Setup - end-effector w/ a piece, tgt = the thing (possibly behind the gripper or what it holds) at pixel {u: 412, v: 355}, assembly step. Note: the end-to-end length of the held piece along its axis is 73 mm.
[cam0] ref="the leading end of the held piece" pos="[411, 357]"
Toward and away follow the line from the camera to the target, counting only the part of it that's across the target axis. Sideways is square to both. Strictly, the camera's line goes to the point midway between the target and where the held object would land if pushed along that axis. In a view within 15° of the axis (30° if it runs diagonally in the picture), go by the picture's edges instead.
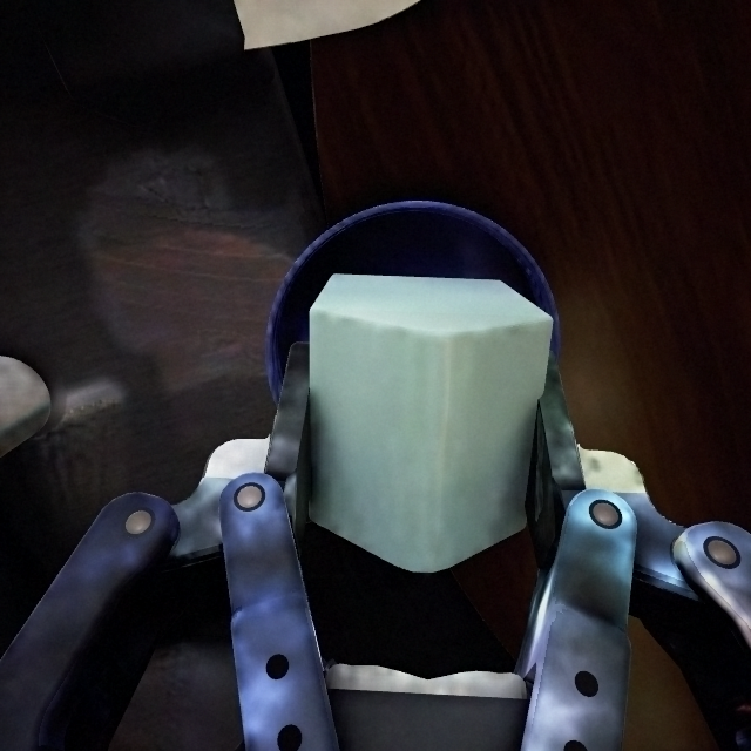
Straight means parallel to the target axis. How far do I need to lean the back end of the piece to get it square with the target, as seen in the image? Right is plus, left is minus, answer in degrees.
3°

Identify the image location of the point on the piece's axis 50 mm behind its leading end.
[420, 417]

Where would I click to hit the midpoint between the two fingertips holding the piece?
[420, 363]

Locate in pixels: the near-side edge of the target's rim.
[359, 215]

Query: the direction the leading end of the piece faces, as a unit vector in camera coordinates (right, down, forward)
[0.02, -0.30, 0.95]

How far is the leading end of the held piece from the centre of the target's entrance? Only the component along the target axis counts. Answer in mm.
2 mm

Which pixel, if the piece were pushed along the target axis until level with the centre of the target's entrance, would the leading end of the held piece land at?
[410, 356]
